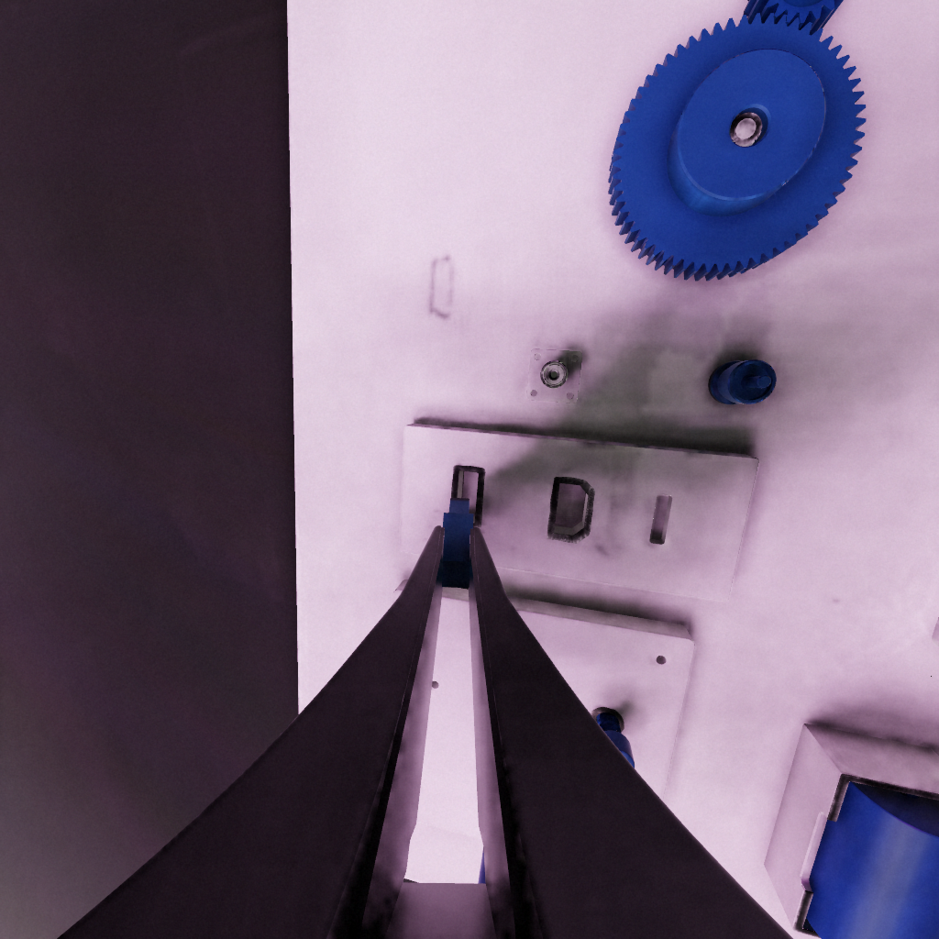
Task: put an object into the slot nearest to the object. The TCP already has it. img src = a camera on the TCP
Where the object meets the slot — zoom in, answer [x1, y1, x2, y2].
[340, 420, 510, 590]
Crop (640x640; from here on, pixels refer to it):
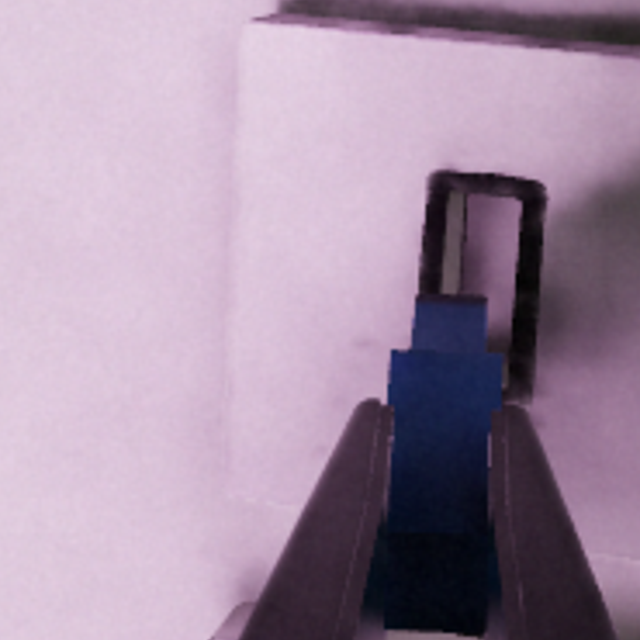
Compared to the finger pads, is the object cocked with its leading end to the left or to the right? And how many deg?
1 deg right
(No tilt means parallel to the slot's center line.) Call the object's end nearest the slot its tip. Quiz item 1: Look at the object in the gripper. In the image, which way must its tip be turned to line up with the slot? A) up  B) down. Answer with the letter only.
B
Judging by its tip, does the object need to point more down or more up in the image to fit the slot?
down
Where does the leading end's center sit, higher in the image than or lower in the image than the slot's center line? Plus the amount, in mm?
6 mm lower
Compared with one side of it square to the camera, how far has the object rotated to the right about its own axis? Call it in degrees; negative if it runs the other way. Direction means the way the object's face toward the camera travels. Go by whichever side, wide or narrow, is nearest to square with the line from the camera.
-2
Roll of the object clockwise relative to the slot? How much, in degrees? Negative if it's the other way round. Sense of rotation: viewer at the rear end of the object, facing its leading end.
-1
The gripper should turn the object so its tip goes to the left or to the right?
So the tip goes to the right.
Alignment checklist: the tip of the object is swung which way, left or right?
left
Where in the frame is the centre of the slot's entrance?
(477, 292)
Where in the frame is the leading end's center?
(449, 381)
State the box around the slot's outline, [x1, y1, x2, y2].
[433, 189, 522, 393]
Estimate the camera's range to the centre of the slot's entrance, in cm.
14.7 cm
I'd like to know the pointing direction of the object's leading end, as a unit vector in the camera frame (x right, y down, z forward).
[0.02, -0.46, 0.89]
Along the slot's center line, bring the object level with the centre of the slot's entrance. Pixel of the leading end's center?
(472, 350)
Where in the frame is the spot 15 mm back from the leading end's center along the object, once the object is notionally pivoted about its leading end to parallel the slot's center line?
(408, 438)
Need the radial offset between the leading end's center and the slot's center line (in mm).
6
